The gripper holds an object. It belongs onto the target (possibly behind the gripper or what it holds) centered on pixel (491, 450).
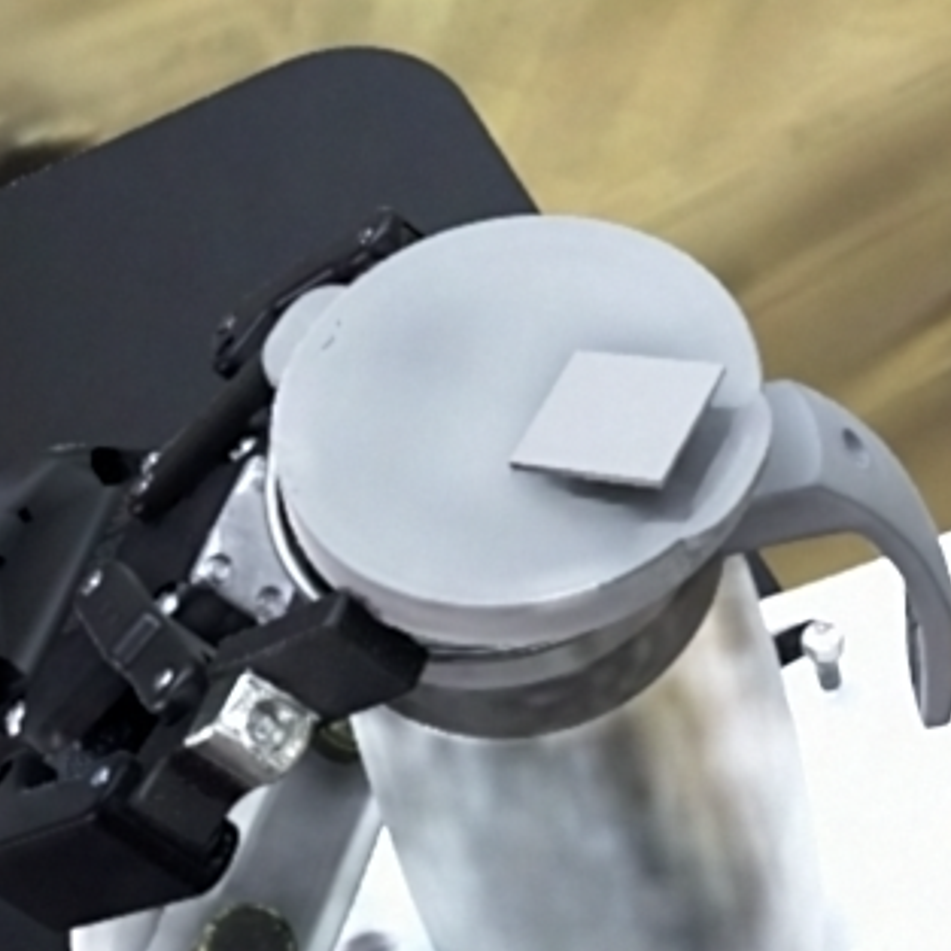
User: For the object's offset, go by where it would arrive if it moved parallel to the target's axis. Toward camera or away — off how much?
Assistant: 3 mm toward the camera.

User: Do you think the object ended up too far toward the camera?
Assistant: Yes

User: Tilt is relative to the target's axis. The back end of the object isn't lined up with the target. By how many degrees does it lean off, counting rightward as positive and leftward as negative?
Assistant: +3°

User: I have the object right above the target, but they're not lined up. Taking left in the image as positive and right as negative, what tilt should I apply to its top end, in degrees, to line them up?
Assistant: 3°

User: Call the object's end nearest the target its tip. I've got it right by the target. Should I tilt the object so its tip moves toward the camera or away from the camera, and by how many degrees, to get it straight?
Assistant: Tip away from the camera, 4°

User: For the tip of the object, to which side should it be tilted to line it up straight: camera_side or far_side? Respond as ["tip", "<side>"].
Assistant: ["tip", "far_side"]

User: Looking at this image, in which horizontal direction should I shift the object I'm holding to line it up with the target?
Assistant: To the left.

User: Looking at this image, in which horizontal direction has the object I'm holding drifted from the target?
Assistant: To the right.
